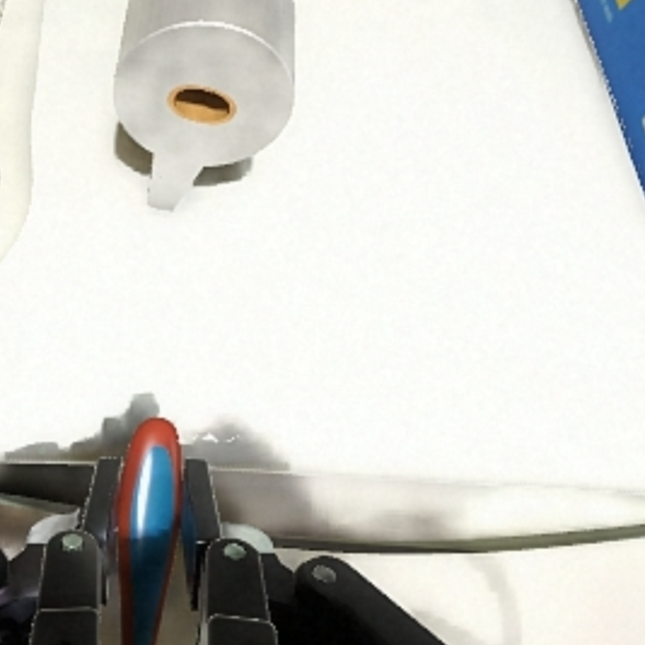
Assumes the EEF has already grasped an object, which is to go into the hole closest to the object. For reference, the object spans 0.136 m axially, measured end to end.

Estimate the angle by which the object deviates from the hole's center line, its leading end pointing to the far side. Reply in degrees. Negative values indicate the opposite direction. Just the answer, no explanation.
-17
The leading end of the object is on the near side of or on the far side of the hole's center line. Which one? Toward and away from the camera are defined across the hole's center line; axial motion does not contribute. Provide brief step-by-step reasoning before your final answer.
Leading end at [158, 416], hole at [201, 105]
Gap along the axis ≈ 137.7 mm
Pushed straight in, it lands at [193, 81]
Its miss has a component of 22.9 px to the near side
Scale that way ≈ 1.98 px/mm
Offset = 22.9 / 1.98 = 11.6 mm
Answer: near side
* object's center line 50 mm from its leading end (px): [141, 586]
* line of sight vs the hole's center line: 44°
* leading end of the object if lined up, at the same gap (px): [171, 427]
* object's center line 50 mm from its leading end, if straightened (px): [139, 595]
